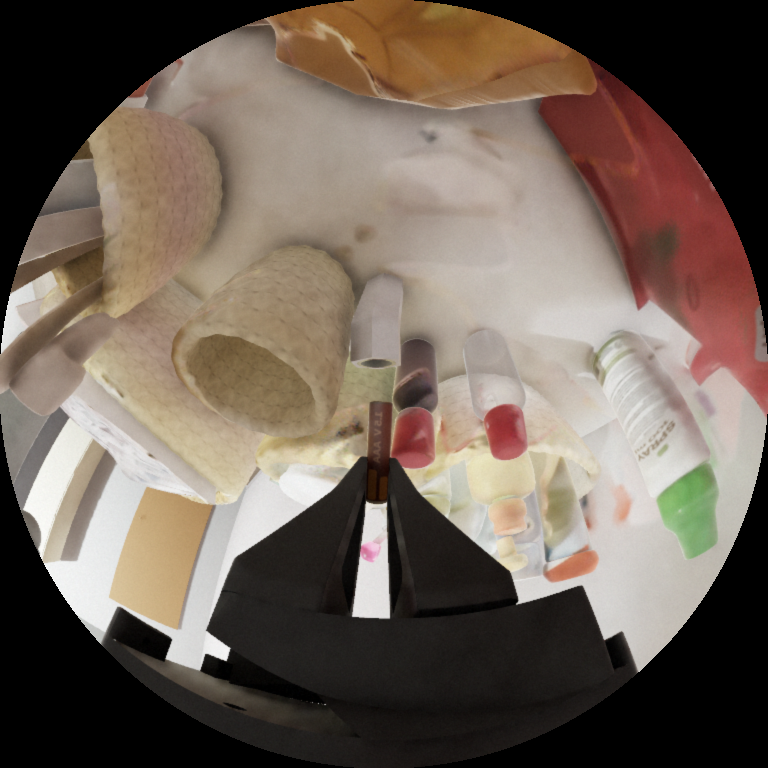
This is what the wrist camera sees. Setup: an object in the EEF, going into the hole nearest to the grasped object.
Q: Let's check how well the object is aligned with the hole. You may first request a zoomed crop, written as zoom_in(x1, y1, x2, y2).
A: zoom_in(320, 330, 500, 510)
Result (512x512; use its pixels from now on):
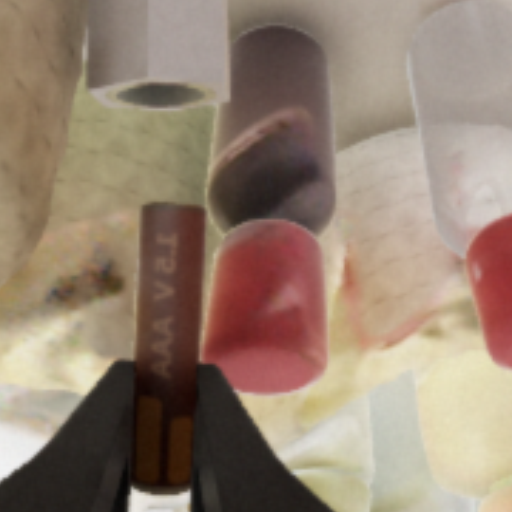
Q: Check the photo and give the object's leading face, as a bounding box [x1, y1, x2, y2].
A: [139, 202, 207, 207]
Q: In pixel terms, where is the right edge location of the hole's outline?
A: (206, 95)
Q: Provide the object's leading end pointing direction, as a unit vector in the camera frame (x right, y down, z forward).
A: [0.04, -0.99, 0.13]
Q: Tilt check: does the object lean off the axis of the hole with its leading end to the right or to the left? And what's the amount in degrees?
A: Right, 3°
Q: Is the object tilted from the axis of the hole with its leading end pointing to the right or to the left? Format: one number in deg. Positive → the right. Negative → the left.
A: +3
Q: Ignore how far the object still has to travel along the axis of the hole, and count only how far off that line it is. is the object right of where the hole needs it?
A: yes
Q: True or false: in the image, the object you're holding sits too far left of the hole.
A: False
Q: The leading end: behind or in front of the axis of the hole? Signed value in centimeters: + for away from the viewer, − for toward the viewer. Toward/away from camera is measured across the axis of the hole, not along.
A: -0.7
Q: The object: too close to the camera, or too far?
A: Too close
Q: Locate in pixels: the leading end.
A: (173, 205)
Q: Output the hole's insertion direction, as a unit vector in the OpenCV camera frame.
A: [-0.01, -0.99, 0.15]
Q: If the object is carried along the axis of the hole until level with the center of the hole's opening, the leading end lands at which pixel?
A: (171, 86)
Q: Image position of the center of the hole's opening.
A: (160, 96)
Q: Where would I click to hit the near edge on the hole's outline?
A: (160, 85)
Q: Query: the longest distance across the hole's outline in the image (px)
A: 91 px
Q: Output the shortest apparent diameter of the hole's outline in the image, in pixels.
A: 21 px
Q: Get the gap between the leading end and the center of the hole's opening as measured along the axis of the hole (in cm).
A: 1.8 cm
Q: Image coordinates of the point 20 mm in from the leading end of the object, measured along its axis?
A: (167, 337)
